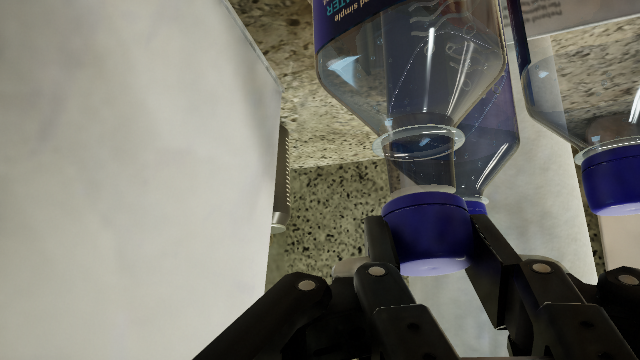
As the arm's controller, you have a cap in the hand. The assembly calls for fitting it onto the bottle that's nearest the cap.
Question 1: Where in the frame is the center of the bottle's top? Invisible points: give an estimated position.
(422, 193)
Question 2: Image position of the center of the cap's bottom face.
(422, 206)
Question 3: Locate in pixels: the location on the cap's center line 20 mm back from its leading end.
(429, 262)
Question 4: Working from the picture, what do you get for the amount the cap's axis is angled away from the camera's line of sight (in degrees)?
70.0 deg
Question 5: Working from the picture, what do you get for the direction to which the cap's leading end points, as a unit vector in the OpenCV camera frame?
[-0.02, -0.91, 0.41]
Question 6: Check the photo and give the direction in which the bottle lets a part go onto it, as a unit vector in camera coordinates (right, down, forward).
[-0.04, -0.96, 0.28]
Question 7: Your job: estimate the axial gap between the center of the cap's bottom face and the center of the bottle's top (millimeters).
4.7 mm
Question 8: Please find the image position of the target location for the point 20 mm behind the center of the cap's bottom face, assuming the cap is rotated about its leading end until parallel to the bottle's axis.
(428, 263)
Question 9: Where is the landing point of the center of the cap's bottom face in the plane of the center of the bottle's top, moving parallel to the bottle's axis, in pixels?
(421, 193)
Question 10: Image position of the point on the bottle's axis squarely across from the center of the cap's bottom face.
(424, 206)
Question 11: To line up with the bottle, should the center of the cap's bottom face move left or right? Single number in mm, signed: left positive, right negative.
-0.6
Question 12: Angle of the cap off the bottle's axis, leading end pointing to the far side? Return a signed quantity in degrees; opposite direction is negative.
7.5
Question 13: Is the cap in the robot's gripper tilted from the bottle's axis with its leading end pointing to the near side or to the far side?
Far side
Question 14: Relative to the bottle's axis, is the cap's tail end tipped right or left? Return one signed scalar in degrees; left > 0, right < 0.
-1.0
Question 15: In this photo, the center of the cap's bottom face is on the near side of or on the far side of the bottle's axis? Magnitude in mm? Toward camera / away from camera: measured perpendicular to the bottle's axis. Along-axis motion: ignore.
Near side, 0.3 mm
